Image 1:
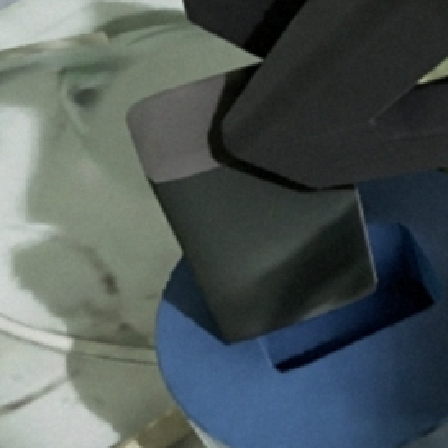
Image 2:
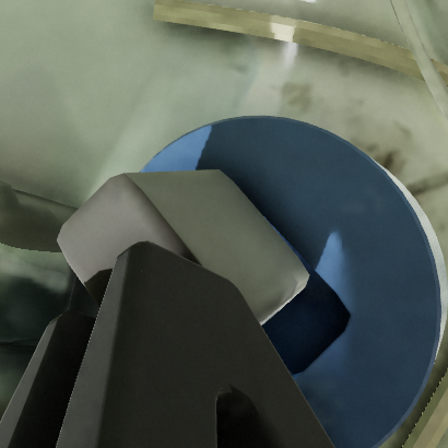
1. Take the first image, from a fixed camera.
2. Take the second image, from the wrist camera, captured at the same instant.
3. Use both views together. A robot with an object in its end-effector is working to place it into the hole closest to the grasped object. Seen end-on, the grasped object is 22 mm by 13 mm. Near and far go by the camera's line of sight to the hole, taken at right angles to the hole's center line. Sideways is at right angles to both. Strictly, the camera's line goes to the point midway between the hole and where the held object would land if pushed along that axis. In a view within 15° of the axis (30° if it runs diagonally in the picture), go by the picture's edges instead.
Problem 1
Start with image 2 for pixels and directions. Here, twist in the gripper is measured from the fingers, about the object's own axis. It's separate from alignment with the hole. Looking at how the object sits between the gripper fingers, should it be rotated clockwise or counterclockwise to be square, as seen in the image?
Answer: Clockwise

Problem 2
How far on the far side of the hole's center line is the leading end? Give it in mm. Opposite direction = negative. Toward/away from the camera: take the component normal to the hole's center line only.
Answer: +0.9

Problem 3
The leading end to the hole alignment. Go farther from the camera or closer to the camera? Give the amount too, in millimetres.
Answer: Closer, 0.9 mm

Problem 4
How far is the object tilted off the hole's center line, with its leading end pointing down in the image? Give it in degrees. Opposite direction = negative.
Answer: -5

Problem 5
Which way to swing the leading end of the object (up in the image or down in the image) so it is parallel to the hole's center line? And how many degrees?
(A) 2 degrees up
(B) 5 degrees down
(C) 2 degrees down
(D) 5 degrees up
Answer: B

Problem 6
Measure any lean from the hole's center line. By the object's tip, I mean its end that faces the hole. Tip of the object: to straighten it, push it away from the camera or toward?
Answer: Away

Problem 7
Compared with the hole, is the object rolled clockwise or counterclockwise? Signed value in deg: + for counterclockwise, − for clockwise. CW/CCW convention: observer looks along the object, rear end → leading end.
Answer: -3

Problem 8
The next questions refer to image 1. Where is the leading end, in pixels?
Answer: (293, 288)

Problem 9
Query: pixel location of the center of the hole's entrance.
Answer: (342, 293)

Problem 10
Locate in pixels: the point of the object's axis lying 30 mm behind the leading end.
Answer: (244, 147)

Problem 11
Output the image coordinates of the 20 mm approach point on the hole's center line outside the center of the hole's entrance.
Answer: (307, 201)

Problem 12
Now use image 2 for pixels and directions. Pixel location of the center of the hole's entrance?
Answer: (253, 287)

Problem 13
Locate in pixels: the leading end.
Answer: (237, 245)

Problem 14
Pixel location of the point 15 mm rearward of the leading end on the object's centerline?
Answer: (204, 256)

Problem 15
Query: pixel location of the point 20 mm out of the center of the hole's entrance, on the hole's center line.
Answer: (213, 296)

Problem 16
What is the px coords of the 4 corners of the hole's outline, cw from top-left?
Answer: (233, 184), (359, 317), (275, 398), (160, 260)

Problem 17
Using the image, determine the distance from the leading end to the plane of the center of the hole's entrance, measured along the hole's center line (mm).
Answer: 1.9 mm

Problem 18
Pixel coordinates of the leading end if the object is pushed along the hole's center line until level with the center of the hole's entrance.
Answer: (240, 245)

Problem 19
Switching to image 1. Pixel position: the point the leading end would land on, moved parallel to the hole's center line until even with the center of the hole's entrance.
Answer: (297, 296)
